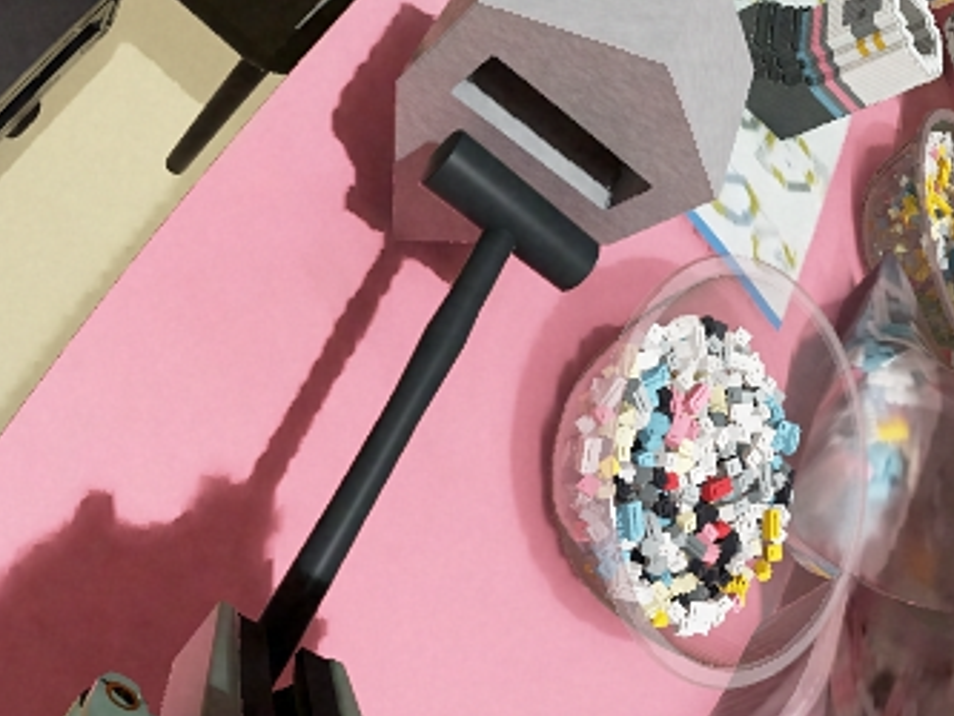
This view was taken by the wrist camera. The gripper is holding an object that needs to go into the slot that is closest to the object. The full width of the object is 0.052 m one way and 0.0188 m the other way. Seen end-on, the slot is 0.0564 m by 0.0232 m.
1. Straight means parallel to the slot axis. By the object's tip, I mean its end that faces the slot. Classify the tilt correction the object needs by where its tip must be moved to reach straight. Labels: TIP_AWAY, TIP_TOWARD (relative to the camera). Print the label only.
TIP_AWAY
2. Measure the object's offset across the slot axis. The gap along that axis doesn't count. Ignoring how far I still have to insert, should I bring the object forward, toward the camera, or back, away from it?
I should bring it forward.
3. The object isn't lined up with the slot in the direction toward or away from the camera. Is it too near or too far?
Too far
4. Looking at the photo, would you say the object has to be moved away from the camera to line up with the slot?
No
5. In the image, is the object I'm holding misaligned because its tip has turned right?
Yes
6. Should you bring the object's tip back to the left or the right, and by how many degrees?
The left, 2°
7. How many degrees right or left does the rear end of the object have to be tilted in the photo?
2° right.
